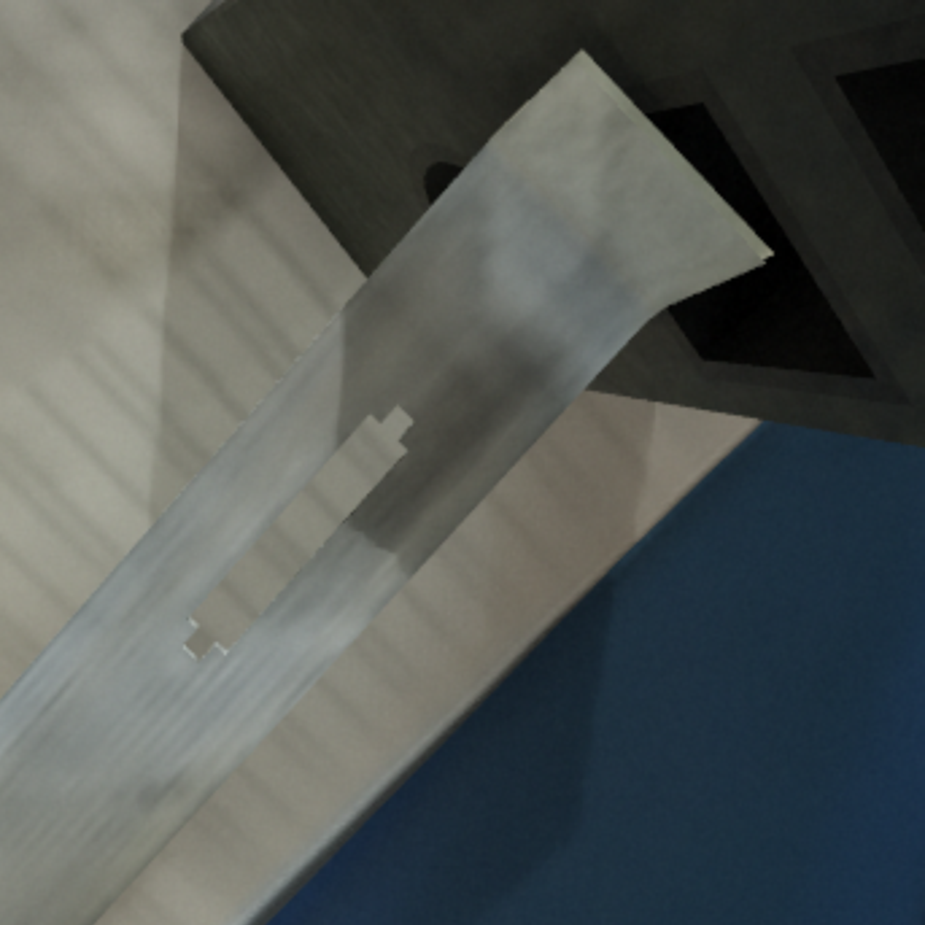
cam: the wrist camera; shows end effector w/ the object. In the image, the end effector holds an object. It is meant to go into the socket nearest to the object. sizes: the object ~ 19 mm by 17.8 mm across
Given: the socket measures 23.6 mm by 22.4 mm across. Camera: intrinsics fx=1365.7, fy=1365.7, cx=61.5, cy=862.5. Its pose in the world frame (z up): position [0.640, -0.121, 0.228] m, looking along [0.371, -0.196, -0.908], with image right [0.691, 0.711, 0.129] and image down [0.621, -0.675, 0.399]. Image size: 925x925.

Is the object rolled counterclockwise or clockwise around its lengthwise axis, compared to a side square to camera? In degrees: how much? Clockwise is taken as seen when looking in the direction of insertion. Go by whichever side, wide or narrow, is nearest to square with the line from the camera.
clockwise, 7.3°
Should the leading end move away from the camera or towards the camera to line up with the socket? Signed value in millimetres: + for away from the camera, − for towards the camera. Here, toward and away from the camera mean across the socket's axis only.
1.8
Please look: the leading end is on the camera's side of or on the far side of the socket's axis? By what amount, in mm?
camera's side, 1.8 mm
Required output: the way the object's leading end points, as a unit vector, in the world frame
[-0.05, 1.00, -0.08]
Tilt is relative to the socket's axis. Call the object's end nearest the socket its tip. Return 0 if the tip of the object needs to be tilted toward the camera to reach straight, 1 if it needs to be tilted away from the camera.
0
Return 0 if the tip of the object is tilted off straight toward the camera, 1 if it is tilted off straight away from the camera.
1
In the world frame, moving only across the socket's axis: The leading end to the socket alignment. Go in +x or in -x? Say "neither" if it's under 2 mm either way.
+x
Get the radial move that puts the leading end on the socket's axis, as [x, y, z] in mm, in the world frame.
[7.4, 0.0, 0.8]
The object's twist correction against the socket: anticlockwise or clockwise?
The twist correction is clockwise.
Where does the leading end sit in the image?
(623, 190)
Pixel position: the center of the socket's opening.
(702, 249)
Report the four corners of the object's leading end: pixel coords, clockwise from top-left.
(493, 135), (582, 48), (774, 254), (657, 305)
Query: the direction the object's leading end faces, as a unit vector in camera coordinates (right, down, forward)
[0.66, -0.74, -0.14]
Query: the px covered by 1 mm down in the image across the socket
13.4
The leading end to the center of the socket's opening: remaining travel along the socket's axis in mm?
1.9 mm
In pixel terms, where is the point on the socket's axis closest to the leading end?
(682, 268)
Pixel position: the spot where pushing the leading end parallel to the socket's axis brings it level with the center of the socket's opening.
(644, 170)
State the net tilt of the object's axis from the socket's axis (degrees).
5.6°
